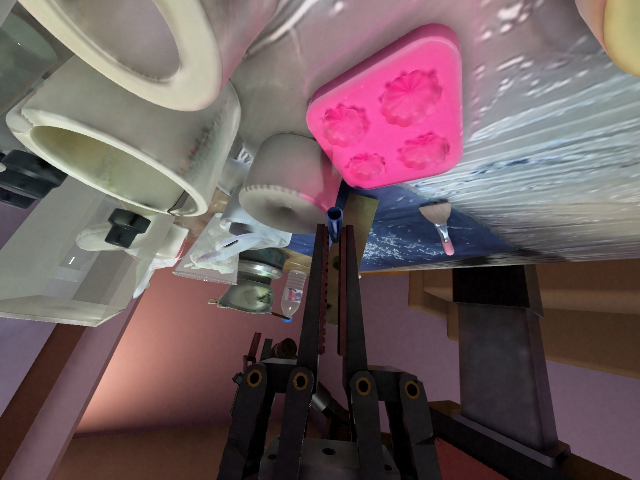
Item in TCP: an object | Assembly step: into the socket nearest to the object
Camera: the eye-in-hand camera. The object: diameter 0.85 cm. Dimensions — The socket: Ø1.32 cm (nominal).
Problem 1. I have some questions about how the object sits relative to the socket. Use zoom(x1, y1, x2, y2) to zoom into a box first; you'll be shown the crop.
zoom(280, 190, 380, 290)
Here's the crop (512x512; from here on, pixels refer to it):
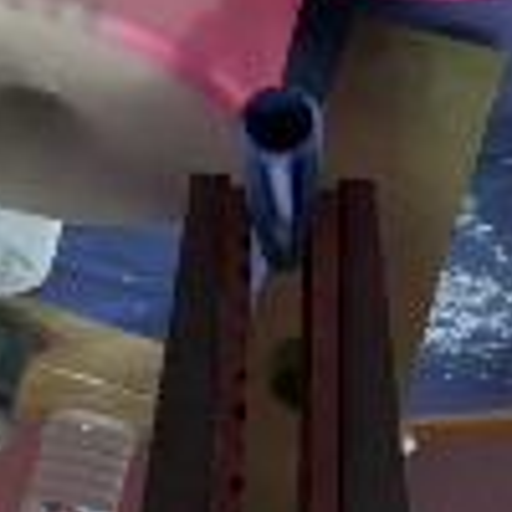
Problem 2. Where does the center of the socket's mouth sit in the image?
[304, 371]
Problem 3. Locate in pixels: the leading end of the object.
[284, 253]
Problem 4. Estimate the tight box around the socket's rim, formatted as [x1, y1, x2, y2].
[265, 335, 342, 409]
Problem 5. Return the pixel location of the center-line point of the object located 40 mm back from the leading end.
[279, 121]
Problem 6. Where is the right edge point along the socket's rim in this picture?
[343, 375]
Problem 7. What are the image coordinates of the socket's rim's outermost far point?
[307, 334]
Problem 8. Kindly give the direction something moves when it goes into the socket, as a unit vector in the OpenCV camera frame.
[0.06, 0.36, 0.93]
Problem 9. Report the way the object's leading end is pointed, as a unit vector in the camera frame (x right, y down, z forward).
[0.09, 0.33, 0.94]
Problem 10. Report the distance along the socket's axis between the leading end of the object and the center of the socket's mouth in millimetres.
Unclear when looking along the axis: probably 28 to 47 mm. A look from the side would help.
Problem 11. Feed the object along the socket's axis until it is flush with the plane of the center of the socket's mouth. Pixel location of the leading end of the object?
[280, 338]
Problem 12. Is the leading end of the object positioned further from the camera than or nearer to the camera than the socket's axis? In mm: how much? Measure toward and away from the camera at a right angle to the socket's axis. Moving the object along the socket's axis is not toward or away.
Further, 5.7 mm
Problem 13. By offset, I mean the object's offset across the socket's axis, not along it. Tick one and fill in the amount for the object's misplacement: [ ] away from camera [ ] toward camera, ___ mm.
Away from camera, 5.7 mm
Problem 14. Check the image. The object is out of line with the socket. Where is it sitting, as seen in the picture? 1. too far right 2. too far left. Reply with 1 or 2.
2
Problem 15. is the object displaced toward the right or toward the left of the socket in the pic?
toward the left
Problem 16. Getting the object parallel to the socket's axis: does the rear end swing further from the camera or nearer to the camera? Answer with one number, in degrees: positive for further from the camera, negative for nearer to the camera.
2
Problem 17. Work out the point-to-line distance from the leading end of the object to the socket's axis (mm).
7.3 mm
